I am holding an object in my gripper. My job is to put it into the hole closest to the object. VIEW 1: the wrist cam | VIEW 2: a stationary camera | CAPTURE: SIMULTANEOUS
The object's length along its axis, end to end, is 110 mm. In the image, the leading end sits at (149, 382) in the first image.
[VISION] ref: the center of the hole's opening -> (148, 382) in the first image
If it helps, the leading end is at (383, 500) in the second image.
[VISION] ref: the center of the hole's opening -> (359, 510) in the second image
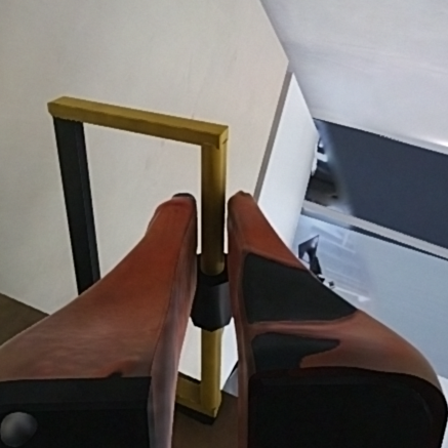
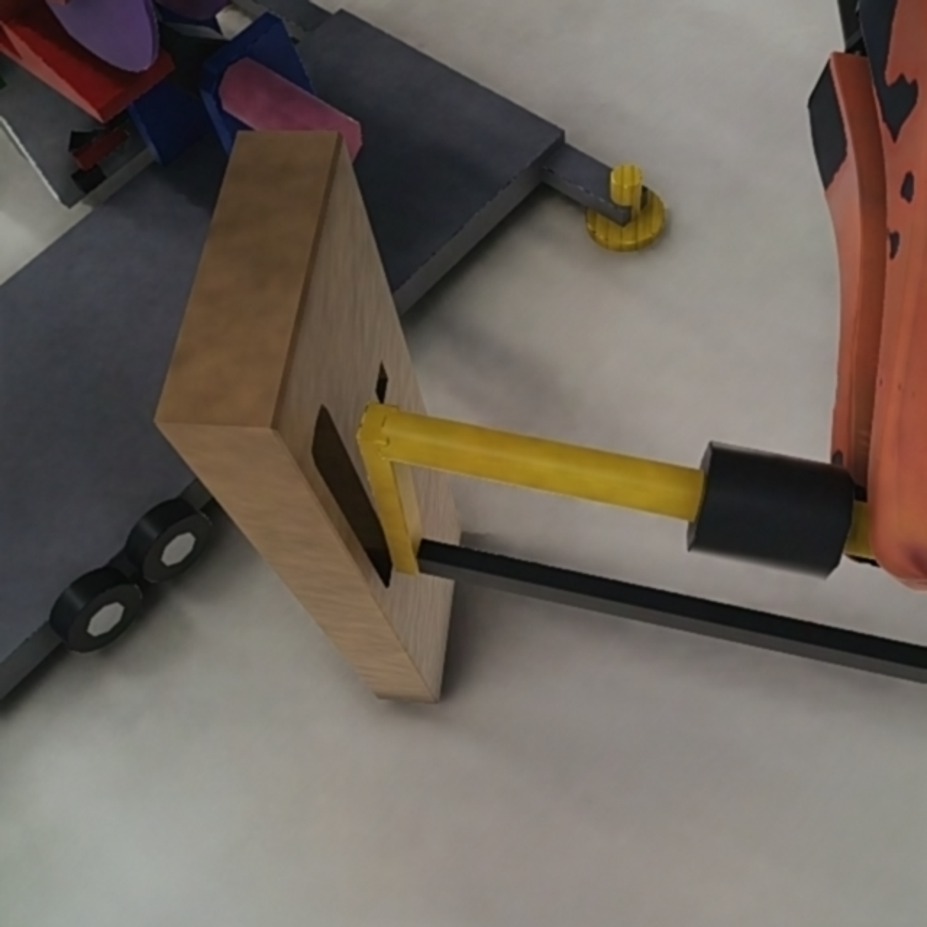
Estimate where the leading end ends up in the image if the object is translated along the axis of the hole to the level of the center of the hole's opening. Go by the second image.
(358, 498)
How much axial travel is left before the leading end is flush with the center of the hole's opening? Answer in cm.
0.4 cm
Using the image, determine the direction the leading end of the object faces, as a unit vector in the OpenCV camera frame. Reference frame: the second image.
[-0.97, -0.20, 0.13]
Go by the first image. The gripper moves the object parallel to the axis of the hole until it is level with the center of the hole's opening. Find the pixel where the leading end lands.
(150, 388)
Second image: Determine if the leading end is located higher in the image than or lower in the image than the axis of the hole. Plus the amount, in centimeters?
higher, 0.2 cm
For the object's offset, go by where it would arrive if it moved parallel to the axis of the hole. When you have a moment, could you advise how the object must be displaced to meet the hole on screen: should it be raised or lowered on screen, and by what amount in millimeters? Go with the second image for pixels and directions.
Lowered, 2 mm
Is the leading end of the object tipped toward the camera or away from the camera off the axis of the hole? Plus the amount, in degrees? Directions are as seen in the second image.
toward, 2 degrees
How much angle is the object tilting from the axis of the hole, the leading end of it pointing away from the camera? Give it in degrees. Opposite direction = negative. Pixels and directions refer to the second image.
-2
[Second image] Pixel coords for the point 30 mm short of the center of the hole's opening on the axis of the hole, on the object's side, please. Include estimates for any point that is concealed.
(544, 522)
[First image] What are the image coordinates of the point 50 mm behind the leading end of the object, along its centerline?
(143, 279)
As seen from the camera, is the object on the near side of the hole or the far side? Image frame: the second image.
near
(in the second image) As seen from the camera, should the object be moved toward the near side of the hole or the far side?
far
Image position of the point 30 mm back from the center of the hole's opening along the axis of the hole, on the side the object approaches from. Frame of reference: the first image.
(145, 337)
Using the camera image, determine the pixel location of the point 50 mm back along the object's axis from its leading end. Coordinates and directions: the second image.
(695, 566)
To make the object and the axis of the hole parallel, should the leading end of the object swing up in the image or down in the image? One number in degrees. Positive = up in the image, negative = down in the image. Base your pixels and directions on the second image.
-8
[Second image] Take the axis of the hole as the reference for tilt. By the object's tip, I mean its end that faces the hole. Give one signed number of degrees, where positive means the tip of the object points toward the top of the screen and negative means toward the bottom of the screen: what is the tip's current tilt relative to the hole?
8
